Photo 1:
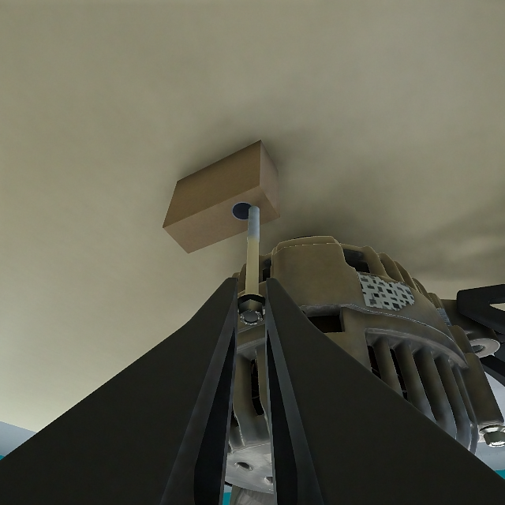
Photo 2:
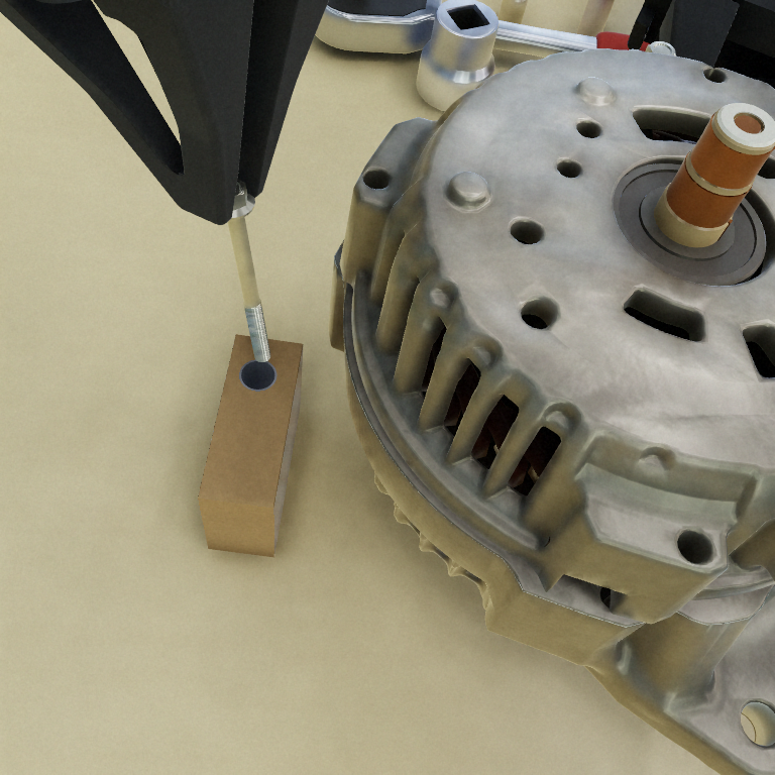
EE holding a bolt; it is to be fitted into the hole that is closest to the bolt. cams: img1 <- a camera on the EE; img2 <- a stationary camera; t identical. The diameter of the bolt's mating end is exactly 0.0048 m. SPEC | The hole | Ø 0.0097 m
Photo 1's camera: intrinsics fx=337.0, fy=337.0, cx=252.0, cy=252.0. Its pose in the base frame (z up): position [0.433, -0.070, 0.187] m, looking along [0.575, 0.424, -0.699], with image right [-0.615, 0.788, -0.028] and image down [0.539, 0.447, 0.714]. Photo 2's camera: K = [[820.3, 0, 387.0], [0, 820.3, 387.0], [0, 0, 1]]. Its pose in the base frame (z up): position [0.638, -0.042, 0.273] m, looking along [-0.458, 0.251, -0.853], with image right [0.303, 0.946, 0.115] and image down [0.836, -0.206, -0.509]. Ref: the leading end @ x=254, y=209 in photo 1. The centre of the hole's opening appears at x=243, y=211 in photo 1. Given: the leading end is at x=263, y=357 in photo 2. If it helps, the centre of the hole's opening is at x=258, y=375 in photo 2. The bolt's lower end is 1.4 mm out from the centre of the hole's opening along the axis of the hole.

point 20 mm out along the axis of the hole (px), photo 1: x=240, y=241
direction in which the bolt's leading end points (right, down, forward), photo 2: [0.00, 0.59, 0.81]
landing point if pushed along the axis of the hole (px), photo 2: x=263, y=359
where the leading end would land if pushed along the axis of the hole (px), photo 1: x=254, y=207

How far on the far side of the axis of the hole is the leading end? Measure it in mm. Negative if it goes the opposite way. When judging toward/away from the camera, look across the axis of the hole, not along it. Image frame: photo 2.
+5.2

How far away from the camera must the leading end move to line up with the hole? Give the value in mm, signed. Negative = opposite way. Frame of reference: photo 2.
-5.2

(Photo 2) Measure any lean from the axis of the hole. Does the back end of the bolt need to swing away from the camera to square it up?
No

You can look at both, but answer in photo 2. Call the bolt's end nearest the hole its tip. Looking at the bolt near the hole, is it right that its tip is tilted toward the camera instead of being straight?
Yes

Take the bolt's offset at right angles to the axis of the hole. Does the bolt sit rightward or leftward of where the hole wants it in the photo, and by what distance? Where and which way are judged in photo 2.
Rightward, 1.6 mm

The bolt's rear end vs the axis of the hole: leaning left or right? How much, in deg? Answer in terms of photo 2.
left, 6 deg

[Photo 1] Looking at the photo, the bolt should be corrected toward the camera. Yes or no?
No
